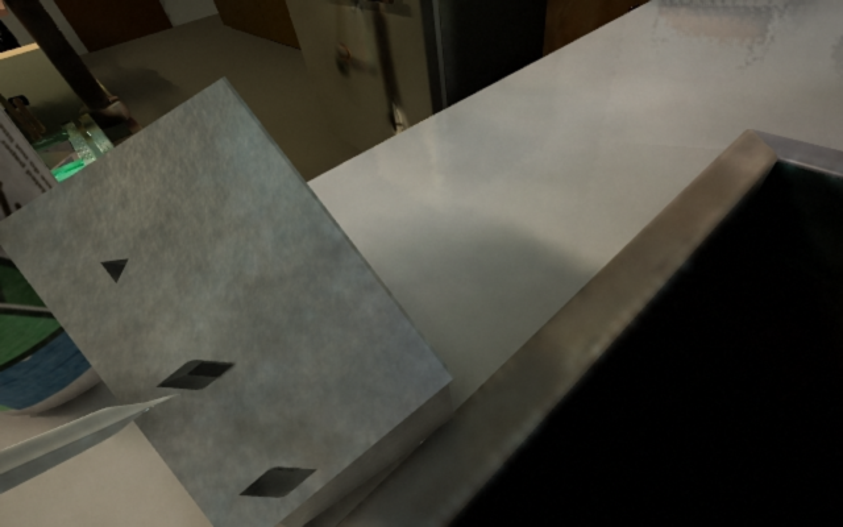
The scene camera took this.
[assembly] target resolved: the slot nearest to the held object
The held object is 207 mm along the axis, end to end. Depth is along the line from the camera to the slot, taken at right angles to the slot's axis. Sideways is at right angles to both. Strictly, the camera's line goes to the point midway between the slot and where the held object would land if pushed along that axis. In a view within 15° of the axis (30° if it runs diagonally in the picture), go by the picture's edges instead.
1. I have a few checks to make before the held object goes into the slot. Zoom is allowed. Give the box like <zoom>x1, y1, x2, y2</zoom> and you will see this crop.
<zoom>0, 267, 260, 527</zoom>
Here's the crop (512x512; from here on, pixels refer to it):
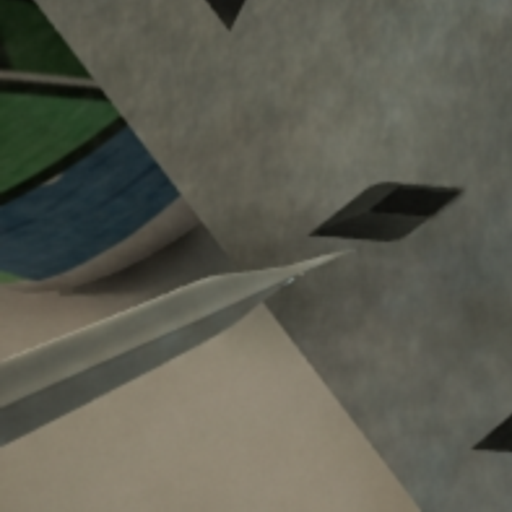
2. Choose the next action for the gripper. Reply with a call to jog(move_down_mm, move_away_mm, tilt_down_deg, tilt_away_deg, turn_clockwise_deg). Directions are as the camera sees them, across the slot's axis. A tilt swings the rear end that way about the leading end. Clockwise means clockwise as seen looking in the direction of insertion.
jog(-1.2, -7.1, 0, -1, 0)
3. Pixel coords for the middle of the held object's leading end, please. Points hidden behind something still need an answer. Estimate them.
x=280, y=273
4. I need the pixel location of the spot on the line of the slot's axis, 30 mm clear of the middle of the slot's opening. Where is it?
x=128, y=320
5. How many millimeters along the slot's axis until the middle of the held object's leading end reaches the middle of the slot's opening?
5.8 mm
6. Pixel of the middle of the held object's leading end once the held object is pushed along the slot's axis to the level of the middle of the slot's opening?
x=319, y=255
